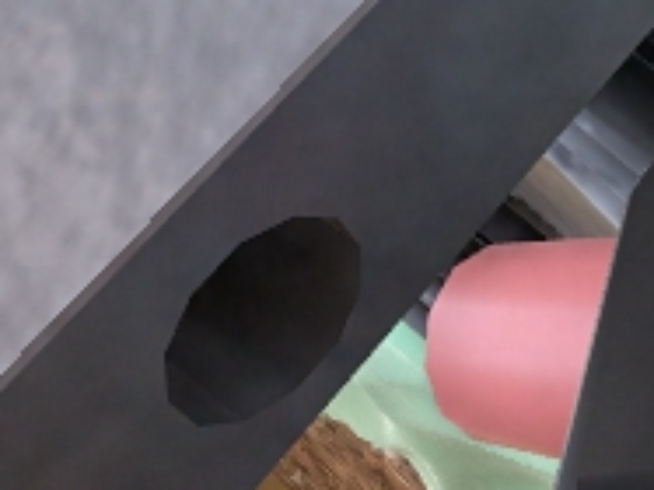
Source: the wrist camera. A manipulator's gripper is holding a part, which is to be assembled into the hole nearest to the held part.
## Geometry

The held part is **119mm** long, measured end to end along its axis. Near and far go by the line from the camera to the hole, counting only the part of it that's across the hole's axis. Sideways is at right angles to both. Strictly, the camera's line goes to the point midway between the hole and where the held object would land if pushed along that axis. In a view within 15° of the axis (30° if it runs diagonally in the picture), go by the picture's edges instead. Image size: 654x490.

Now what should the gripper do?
Swing the part's rear end 19° toward the bottom of the picture and 22° away from the viewer, pivoting on its leading end. Shift the part 6.4 mm toward the bottom of the picture. Then slide it straight in.
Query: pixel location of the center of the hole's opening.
[268, 321]
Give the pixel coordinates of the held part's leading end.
[479, 341]
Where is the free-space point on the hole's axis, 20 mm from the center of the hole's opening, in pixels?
[490, 486]
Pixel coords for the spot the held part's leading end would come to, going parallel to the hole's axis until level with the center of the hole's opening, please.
[336, 242]
